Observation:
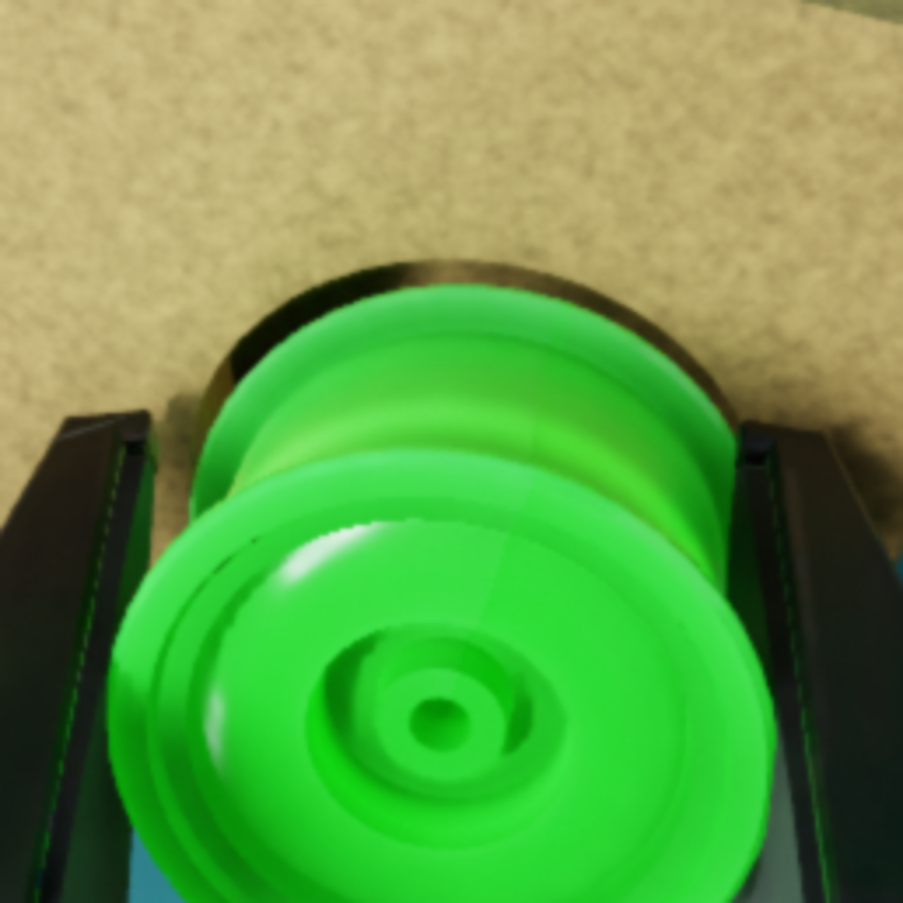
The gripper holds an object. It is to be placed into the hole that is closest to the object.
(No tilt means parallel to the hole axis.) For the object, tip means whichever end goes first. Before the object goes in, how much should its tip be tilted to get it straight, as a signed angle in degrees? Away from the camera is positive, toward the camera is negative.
-10°

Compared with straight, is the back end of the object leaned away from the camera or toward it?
Toward the camera

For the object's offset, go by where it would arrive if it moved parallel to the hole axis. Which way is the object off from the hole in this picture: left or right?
right
